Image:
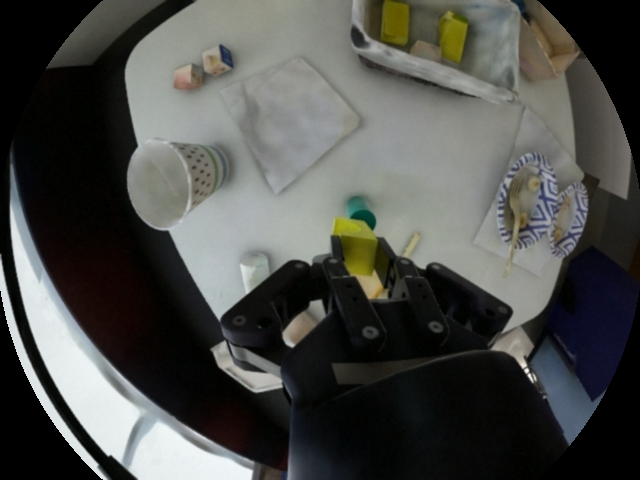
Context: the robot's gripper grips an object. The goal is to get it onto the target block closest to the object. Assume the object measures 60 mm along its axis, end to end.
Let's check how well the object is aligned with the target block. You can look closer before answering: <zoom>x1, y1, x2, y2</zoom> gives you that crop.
<zoom>290, 180, 390, 280</zoom>
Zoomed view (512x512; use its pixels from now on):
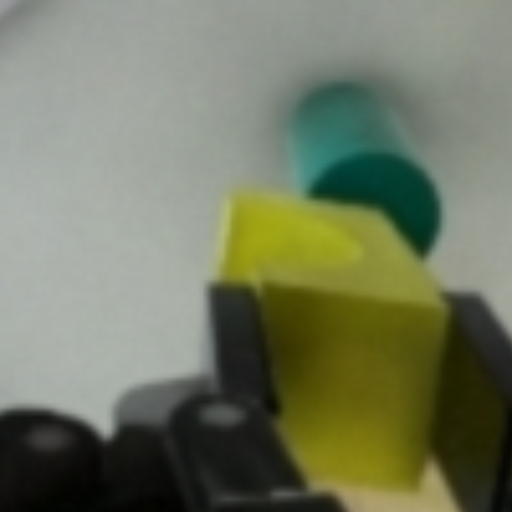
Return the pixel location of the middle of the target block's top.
[372, 221]
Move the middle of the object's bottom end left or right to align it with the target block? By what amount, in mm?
Right, 17 mm
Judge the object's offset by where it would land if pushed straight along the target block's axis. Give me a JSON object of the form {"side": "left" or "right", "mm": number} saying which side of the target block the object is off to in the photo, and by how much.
{"side": "left", "mm": 17}
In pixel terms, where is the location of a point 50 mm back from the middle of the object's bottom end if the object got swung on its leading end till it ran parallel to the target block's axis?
[310, 399]
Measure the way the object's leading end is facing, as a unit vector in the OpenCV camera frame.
[-0.01, -0.32, 0.95]
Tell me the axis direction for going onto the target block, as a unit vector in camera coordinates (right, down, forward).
[0.05, -0.42, 0.91]
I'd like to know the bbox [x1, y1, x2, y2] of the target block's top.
[301, 152, 442, 286]
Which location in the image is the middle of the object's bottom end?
[292, 271]
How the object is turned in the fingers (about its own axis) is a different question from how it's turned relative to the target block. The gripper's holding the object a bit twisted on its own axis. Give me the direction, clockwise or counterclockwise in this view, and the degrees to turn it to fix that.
Counterclockwise, 6.1°
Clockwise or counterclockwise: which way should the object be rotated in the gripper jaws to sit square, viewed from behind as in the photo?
Counterclockwise
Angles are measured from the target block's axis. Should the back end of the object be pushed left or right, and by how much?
Left, 5.1°
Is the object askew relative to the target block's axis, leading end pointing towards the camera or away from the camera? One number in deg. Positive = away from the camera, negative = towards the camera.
+5.0
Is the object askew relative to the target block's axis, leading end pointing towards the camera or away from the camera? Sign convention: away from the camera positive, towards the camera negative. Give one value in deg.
+5.0
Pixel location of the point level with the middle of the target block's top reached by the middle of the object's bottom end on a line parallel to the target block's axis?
[289, 250]
